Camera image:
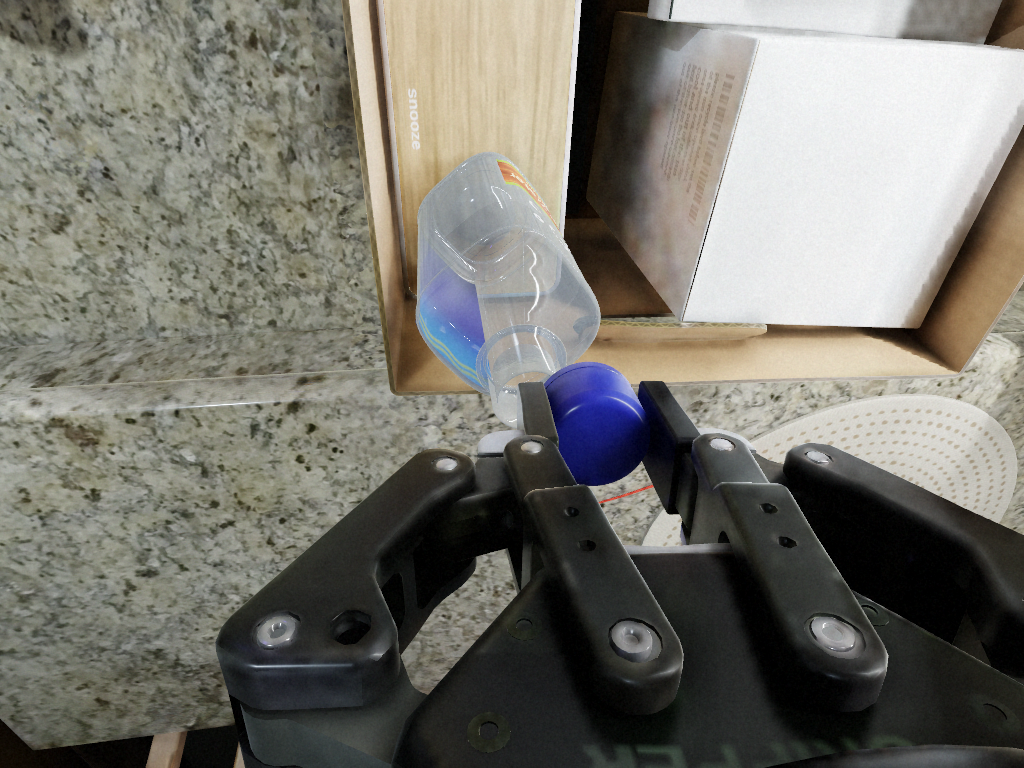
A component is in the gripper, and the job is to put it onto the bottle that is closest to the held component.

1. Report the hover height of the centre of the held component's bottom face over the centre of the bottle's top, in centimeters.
1.25 cm

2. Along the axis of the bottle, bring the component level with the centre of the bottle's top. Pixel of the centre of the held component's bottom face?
[575, 384]

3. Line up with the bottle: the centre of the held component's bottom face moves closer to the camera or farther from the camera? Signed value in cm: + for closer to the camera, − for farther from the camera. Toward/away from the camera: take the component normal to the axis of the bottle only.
-0.07

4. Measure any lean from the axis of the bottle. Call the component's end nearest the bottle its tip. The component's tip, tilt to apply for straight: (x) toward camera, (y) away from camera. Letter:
x

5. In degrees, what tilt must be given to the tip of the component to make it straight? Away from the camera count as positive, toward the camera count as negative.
-11.8°

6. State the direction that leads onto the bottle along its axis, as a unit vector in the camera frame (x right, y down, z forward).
[-0.13, -0.58, 0.81]

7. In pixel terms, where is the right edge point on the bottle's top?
[568, 388]

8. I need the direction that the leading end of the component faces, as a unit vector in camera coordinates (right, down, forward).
[-0.05, -0.41, 0.91]

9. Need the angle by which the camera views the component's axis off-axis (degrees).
28.6 degrees

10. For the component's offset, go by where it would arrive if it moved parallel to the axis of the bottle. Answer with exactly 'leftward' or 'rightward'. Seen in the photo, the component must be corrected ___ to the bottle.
leftward

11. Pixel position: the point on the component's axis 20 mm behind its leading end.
[597, 440]

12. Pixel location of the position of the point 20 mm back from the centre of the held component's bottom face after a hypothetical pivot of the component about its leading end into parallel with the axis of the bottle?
[601, 451]

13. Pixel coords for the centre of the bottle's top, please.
[530, 399]

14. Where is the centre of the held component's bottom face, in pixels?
[584, 407]

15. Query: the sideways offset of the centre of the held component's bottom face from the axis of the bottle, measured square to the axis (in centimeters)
1.54 cm
